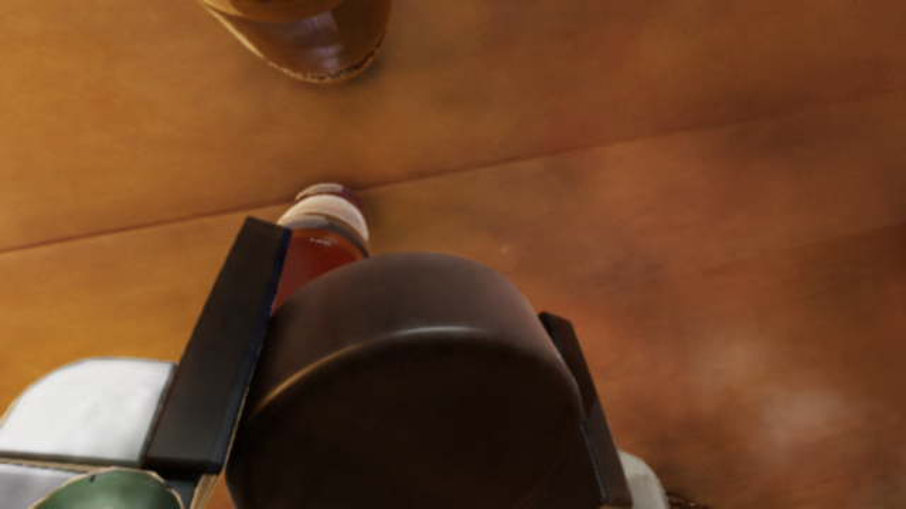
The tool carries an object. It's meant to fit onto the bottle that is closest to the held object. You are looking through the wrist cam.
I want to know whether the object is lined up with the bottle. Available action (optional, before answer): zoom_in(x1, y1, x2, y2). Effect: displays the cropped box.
zoom_in(60, 9, 560, 509)
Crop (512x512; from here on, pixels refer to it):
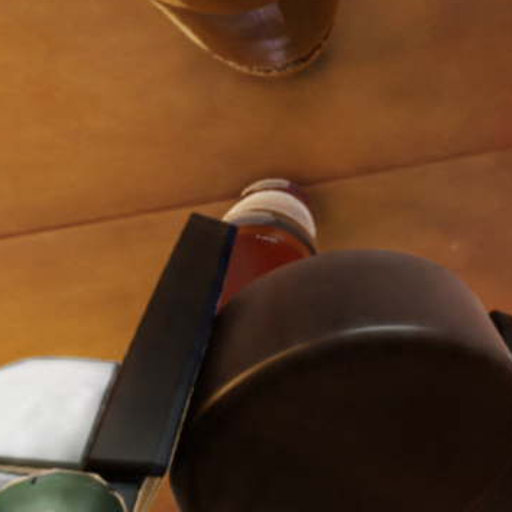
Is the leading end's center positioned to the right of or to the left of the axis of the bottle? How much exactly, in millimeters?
23.3 mm right
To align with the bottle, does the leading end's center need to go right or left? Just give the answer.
left
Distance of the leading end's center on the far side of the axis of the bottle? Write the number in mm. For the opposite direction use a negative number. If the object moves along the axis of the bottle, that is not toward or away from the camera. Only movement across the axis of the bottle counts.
-18.3
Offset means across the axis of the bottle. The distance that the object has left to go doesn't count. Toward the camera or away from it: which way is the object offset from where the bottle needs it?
Toward
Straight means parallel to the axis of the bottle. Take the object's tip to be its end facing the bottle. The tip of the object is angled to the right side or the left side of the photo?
It is angled to the left side.
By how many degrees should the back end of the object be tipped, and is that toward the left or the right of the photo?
4°, toward the left.
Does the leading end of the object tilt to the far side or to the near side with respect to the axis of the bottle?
near side
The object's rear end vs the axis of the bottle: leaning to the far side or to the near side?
far side
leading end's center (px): (352, 371)
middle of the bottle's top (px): (252, 297)
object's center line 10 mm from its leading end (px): (359, 418)
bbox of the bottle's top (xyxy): [182, 235, 317, 354]
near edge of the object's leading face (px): (381, 245)
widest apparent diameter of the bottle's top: 135 px
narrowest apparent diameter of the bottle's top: 118 px
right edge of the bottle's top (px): (318, 303)
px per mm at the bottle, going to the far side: 2.9
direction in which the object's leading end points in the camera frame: [-0.21, -0.50, 0.84]
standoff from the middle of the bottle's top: 67.7 mm
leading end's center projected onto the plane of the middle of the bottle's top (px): (333, 251)
